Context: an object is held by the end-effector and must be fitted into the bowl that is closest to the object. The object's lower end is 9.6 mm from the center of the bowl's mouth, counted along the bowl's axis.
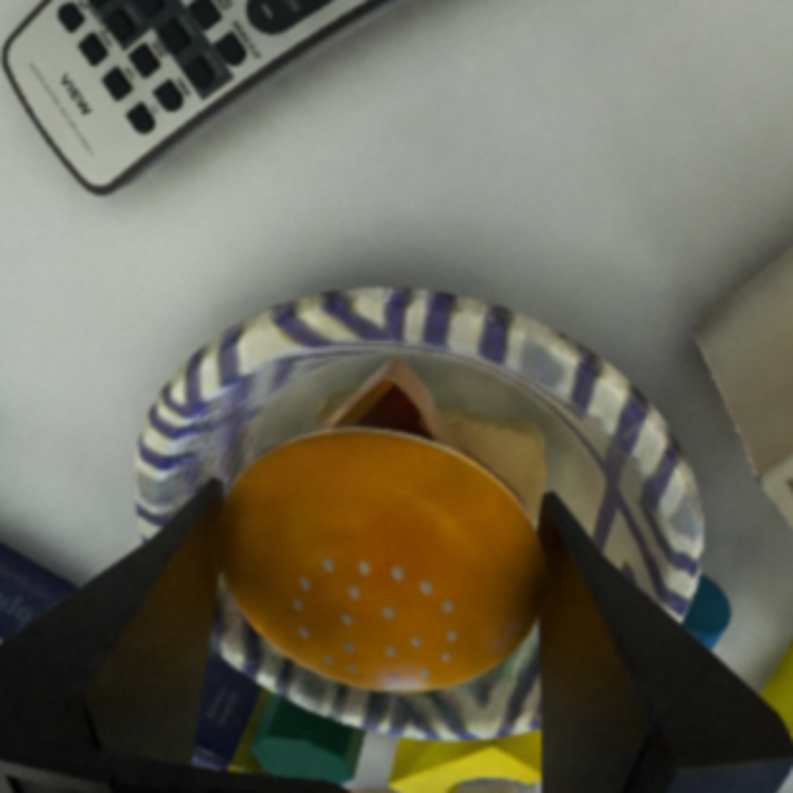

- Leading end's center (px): [380, 557]
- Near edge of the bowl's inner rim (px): [464, 347]
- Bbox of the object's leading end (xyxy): [231, 424, 538, 655]
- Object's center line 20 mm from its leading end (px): [362, 624]
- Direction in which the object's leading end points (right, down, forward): [0.24, -0.59, 0.77]
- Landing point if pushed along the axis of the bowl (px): [388, 530]
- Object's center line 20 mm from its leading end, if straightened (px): [360, 623]
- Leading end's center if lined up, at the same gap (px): [392, 610]
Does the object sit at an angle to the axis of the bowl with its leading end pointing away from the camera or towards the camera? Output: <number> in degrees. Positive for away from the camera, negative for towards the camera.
-1
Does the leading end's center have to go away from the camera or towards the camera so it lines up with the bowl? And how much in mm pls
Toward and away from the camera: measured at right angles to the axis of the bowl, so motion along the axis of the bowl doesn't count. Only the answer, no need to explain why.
Away, 16 mm
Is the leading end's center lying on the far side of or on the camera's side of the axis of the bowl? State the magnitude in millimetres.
Camera's side, 16 mm
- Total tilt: 1°
